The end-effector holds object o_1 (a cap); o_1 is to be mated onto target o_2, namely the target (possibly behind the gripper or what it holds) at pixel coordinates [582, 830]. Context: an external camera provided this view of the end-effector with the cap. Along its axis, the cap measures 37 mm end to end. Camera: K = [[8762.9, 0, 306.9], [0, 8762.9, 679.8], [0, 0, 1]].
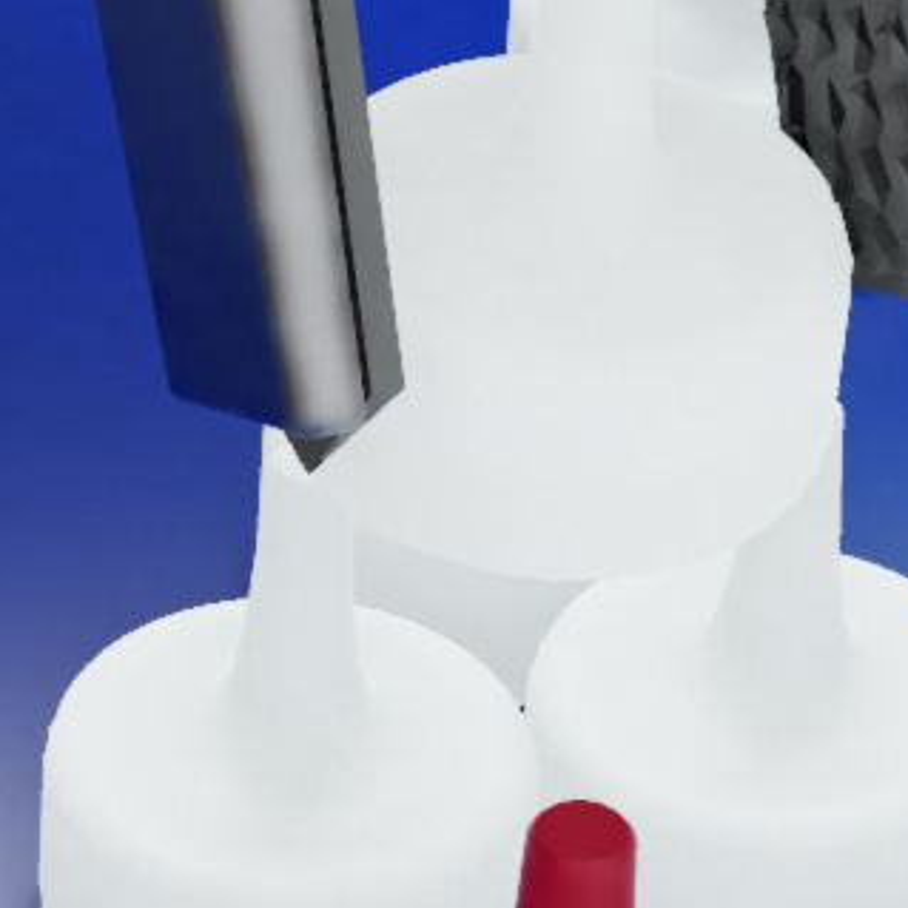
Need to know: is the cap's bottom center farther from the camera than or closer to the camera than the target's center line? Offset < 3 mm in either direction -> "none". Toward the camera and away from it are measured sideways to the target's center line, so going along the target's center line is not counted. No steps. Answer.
none
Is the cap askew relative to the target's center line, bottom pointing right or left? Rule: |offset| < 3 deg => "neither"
neither
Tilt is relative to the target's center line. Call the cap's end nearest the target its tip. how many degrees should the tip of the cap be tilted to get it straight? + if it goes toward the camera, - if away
+3°
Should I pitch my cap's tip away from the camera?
No.
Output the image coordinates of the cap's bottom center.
[551, 395]
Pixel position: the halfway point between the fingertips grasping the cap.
[607, 335]
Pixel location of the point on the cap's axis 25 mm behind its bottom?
[589, 61]
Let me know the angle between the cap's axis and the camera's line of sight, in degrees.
50 deg
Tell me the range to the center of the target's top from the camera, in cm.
53.6 cm
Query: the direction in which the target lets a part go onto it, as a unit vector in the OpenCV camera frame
[-0.04, 0.77, 0.64]
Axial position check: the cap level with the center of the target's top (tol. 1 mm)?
No
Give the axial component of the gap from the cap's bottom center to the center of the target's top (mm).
33.5 mm
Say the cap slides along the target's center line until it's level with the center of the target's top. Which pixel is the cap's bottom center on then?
[517, 829]
